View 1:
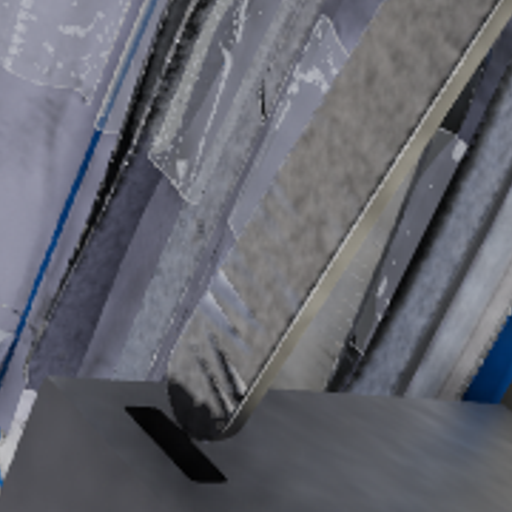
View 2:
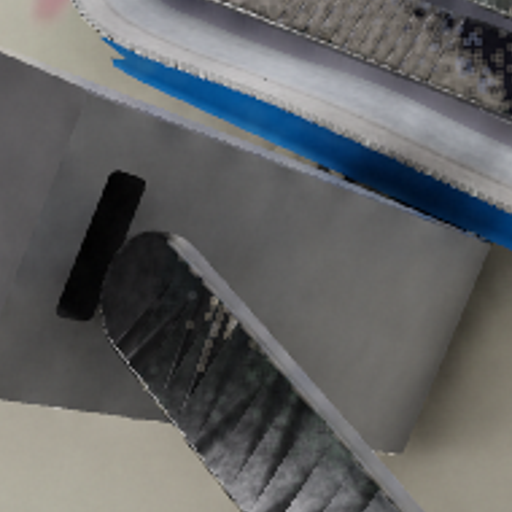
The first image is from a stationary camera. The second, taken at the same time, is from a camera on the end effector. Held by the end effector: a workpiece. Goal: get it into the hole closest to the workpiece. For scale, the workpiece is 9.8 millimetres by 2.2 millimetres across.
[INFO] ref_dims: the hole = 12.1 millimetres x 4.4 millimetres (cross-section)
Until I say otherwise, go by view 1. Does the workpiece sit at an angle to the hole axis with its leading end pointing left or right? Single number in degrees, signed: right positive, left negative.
-6
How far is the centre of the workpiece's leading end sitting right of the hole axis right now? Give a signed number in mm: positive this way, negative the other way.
+0.1
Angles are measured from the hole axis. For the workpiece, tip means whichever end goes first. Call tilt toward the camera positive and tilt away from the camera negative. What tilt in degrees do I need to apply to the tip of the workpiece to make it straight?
+16°
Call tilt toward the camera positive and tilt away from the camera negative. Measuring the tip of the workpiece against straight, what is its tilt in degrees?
-16°
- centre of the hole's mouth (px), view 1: x=175, y=443
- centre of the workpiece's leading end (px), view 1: x=185, y=423
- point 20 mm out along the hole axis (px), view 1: x=264, y=242
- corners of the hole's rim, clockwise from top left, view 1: x=120, y=405, x=159, y=407, x=231, y=482, x=192, y=482
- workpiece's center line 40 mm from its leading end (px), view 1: x=408, y=64
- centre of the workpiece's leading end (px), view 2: x=120, y=259
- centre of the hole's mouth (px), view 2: x=101, y=247
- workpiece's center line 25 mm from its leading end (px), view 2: x=296, y=470
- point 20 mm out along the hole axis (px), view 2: x=293, y=346
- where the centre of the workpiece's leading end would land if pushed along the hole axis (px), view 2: x=101, y=248
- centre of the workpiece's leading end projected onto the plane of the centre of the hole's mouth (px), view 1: x=176, y=444
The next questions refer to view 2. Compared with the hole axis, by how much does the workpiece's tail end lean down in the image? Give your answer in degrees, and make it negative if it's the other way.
+16
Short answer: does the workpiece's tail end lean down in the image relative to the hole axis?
yes
